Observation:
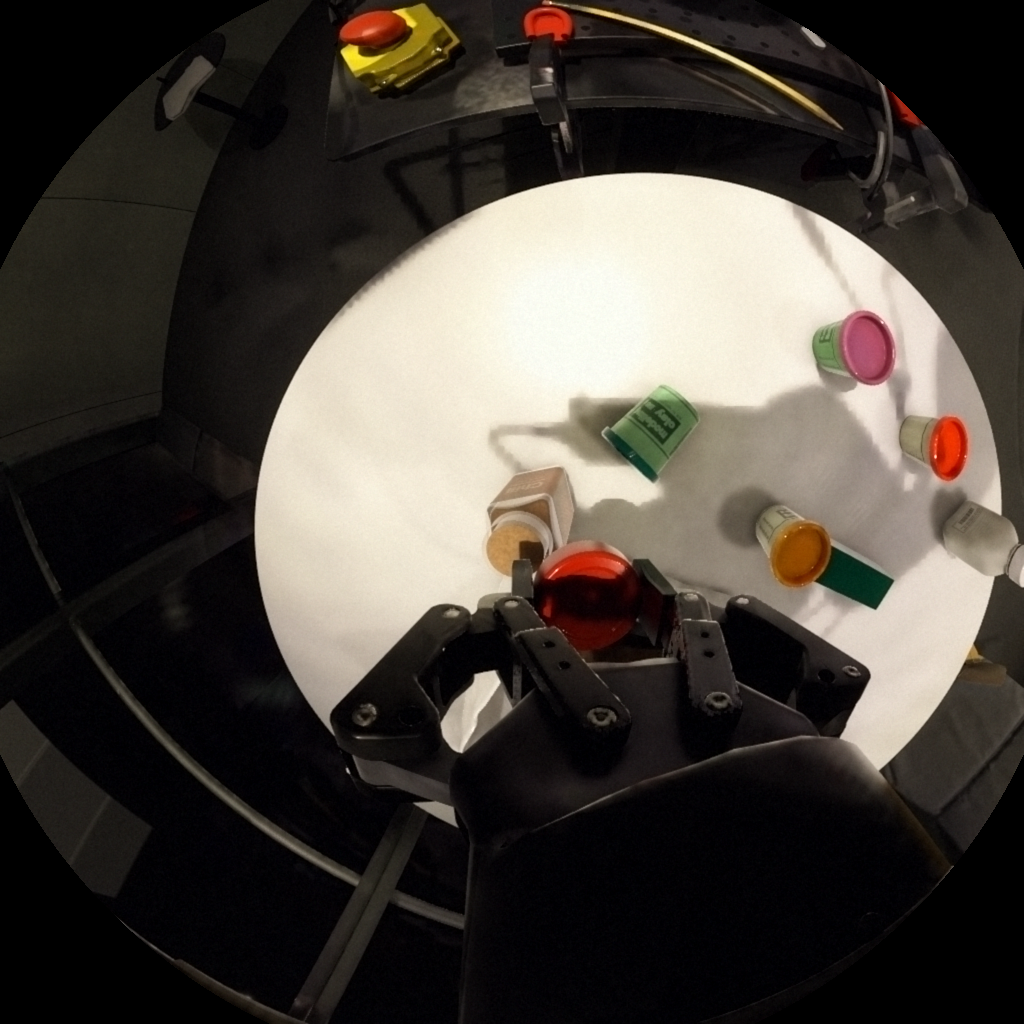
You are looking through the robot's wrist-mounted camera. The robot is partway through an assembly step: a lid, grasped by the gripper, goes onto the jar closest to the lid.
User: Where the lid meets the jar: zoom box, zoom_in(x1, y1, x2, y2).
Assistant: zoom_in(420, 390, 770, 740)
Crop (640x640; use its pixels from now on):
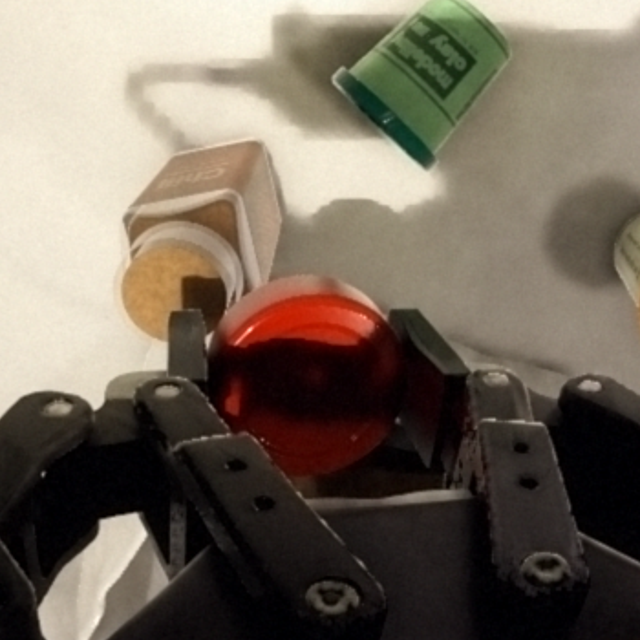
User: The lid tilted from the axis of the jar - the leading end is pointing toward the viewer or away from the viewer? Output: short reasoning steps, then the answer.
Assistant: Leading end at (299, 365)
10 mm back along its center line: (307, 383)
If it were straight, that would be at (296, 389)
The difference has a component of 7.7 px toward the viewer
At about 3.87 px/mm, that's 7.7 / 3.87 = 2.0 mm
Its tail end leans asin(2.0 / 10) = 12° that way, so its leading end points away from the viewer
So: away
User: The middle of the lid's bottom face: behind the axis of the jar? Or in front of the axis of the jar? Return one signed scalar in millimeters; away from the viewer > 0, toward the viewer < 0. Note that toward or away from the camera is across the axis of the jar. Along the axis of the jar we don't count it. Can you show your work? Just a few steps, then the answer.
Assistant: Leading end at (299, 365), jar at (173, 297)
Gap along the axis ≈ 45.0 mm
Pushed straight on, it lands at (309, 284)
Its miss has a component of 54.1 px toward the viewer
Scale that way ≈ 3.05 px/mm
Offset = 54.1 / 3.05 = 17.7 mm
So: -17.7
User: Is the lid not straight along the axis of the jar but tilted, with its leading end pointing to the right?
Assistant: no
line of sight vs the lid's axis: 26 degrees
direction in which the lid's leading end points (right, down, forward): [0.00, -0.21, 0.98]
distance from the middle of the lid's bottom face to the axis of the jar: 41.1 mm
